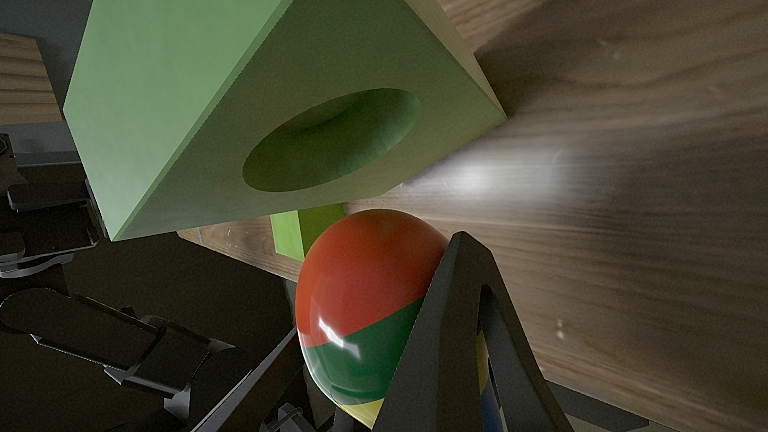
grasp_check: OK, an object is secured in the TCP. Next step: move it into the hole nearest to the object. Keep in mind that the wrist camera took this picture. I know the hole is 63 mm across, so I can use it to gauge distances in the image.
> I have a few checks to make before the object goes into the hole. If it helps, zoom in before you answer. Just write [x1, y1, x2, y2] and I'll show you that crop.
[100, 42, 490, 432]
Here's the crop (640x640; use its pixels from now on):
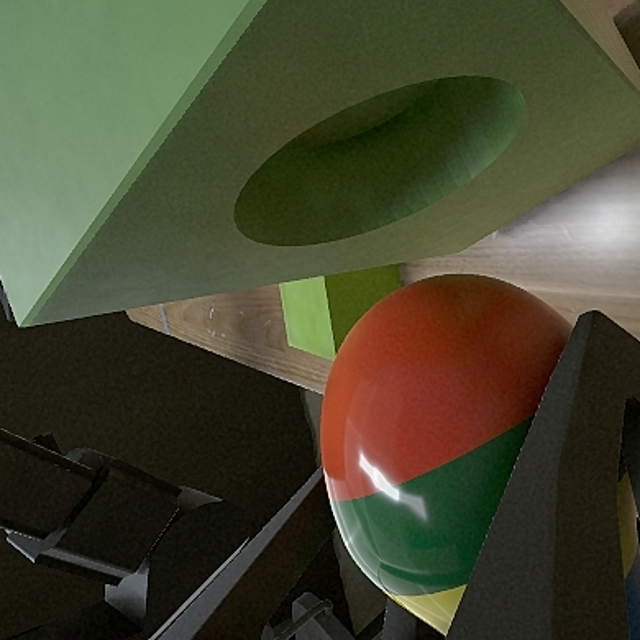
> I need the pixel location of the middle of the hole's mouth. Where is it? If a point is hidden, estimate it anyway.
(390, 178)
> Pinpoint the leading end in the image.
(404, 288)
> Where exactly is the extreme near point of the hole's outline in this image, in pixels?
(363, 100)
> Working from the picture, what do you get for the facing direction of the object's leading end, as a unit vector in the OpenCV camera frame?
[-0.44, -0.89, 0.09]
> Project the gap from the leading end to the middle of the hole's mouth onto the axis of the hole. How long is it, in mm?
22 mm
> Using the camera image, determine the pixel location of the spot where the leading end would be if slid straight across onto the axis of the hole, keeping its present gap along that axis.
(434, 272)
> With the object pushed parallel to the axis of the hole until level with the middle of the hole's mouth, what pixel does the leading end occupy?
(361, 194)
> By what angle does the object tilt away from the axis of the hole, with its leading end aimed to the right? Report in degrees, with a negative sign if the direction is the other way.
-0.9
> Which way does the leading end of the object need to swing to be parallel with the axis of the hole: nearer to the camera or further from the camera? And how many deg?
further, 0.3 deg
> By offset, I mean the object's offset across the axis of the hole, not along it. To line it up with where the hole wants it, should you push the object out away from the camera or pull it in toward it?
Pull in
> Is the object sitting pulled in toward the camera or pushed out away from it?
Pushed out away from the camera, 2 mm.
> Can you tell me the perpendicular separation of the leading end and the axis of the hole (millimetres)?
7 mm
